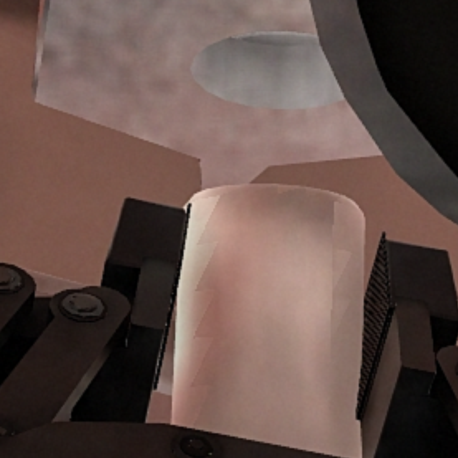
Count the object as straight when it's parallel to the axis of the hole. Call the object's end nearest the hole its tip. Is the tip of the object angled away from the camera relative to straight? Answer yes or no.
no
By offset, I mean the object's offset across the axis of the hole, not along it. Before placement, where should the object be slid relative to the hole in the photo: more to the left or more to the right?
It should be slid more to the right.
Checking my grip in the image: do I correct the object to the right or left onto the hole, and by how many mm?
Right, 0.7 mm
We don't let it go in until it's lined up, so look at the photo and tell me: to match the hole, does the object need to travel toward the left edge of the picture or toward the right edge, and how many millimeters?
Toward the right edge, 0.7 mm
